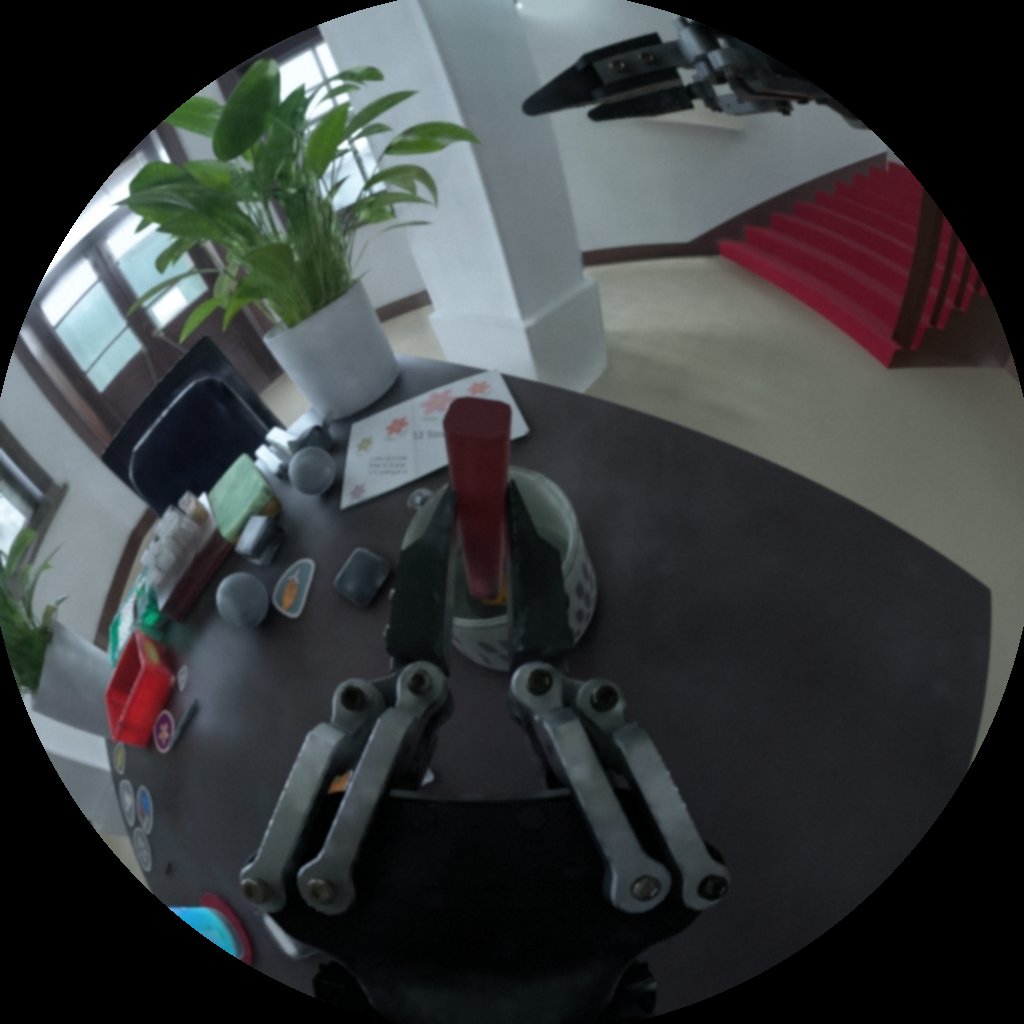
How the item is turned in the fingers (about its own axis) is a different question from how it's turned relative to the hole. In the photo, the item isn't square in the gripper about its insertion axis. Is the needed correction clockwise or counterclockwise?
Counterclockwise
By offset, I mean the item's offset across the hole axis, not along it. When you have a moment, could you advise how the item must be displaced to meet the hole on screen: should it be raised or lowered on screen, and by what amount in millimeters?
Raised, 6.7 mm
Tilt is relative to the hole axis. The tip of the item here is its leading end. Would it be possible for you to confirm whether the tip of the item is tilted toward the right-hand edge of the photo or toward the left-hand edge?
It is tilted toward the left-hand edge.
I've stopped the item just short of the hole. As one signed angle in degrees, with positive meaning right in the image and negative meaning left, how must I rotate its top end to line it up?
-16.0°
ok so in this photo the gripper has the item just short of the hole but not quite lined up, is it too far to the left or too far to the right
too far to the left
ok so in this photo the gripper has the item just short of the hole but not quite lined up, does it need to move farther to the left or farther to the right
farther to the right
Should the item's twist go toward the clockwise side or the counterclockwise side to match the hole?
counterclockwise
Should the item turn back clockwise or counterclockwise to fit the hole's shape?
counterclockwise
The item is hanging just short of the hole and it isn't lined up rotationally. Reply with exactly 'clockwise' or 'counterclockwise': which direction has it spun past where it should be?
clockwise
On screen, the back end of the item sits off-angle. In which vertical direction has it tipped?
Down
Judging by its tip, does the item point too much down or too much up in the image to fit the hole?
up
